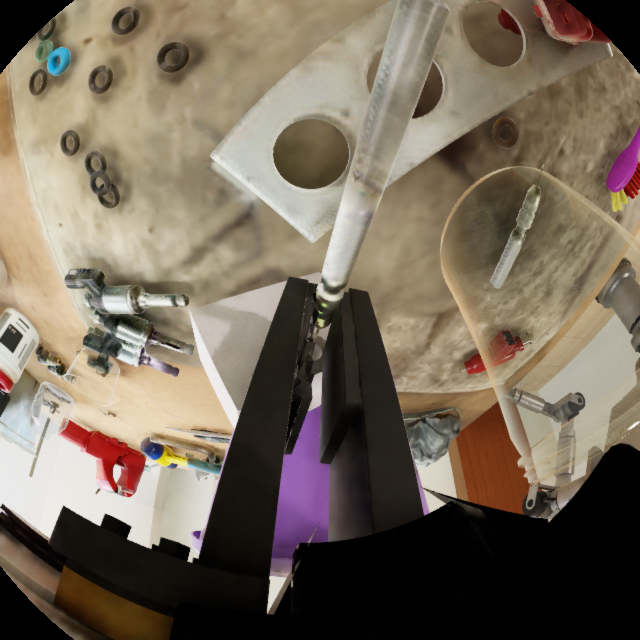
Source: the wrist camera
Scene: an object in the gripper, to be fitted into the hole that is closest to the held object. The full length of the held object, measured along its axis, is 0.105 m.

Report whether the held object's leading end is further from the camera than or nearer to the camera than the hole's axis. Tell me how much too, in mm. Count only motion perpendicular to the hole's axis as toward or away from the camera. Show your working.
Leading end at (314, 339), hole at (311, 351)
Gap along the axis ≈ 2.2 mm
Pushed straight in, it lands at (313, 342)
Its miss has a component of 9.2 px further from the camera
Scale that way ≈ 2.0 px/mm
Offset = 9.2 / 2.0 = 4.6 mm
Answer: Further, 4.6 mm
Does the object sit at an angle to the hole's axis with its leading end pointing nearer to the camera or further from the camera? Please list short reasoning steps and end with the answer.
If it were straight, the object would be seen about 41° from end-on
It's seen about 27° from end-on
Its tail end leans 41 - 27 = 14° nearer to the camera, so its leading end points further from the camera
Answer: Further
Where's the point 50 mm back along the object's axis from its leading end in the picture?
(345, 247)
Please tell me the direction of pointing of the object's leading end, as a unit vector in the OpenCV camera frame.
[-0.16, 0.49, 0.85]
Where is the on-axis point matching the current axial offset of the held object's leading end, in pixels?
(312, 348)
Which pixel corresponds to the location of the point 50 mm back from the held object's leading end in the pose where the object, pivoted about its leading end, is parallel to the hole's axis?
(347, 222)
